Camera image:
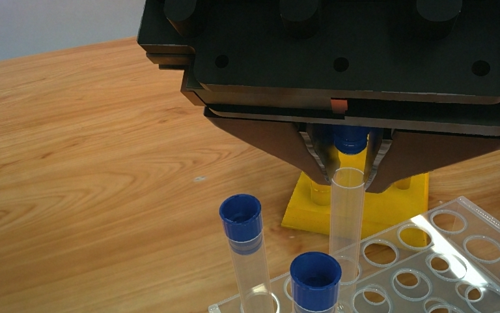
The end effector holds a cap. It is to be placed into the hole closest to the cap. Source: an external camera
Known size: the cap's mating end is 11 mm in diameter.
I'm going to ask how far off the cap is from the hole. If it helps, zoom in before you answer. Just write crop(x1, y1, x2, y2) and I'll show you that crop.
crop(300, 110, 420, 230)
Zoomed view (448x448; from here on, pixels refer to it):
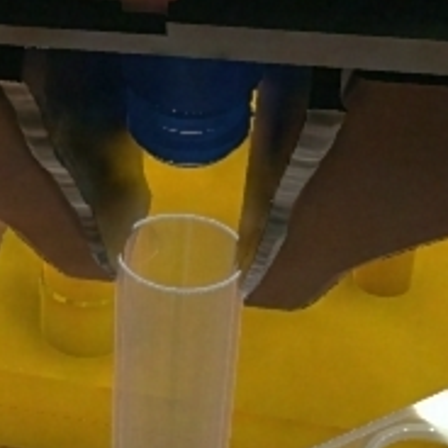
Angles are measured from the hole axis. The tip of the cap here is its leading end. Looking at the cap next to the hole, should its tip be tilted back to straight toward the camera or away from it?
Its tip should be tilted back toward the camera.
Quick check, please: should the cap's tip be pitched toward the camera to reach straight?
Yes
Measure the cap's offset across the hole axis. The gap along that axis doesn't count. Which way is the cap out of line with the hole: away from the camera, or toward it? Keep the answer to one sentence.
It is out of line away from the camera.
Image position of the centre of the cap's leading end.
[188, 131]
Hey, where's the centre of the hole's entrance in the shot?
[181, 252]
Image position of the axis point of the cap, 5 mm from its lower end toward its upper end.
[190, 92]
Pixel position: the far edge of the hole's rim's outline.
[183, 215]
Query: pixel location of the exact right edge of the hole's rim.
[244, 255]
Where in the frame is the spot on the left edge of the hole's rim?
[119, 248]
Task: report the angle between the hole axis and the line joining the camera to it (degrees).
52°
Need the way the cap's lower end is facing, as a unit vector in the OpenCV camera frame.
[0.14, 0.69, 0.71]
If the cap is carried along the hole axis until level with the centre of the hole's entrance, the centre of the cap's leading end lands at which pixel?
[183, 232]
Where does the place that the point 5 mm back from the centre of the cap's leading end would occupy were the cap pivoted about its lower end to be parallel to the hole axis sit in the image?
[190, 85]
